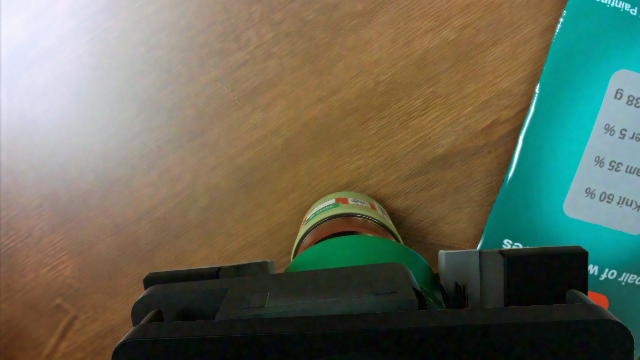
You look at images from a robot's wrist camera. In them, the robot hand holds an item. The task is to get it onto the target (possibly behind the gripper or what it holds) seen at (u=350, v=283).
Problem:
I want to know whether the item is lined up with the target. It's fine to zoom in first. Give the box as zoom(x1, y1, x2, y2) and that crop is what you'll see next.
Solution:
zoom(260, 30, 590, 360)
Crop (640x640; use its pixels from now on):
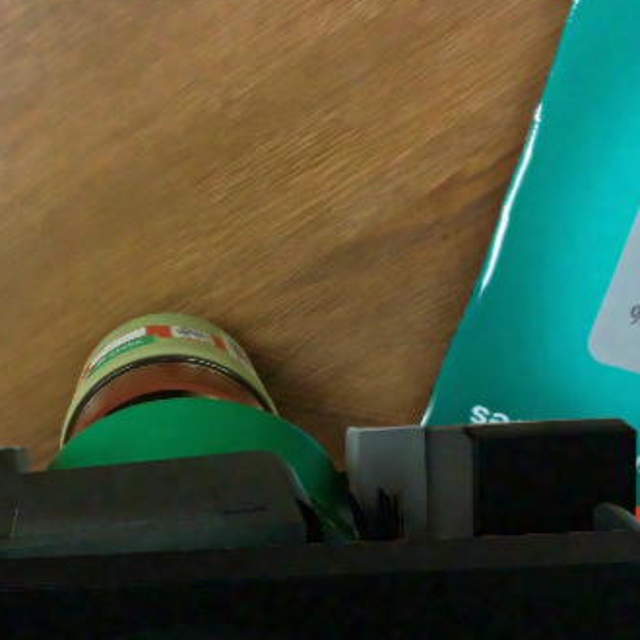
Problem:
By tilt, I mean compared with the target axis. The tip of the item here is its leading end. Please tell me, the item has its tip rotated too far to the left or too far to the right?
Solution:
Too far to the right.
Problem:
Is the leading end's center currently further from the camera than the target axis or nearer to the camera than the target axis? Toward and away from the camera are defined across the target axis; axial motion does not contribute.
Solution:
nearer
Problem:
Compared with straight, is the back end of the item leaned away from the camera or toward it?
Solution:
Away from the camera
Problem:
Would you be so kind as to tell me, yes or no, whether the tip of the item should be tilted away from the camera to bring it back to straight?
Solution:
Yes
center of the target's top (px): (174, 490)
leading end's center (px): (189, 521)
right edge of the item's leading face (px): (347, 513)
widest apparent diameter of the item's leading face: 312 px
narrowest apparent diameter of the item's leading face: 226 px
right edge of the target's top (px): (288, 481)
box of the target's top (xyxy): [64, 382, 288, 593]
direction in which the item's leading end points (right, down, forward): [0.04, -0.50, 0.87]
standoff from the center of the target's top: 40 mm
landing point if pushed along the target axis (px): (181, 452)
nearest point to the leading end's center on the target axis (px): (180, 567)
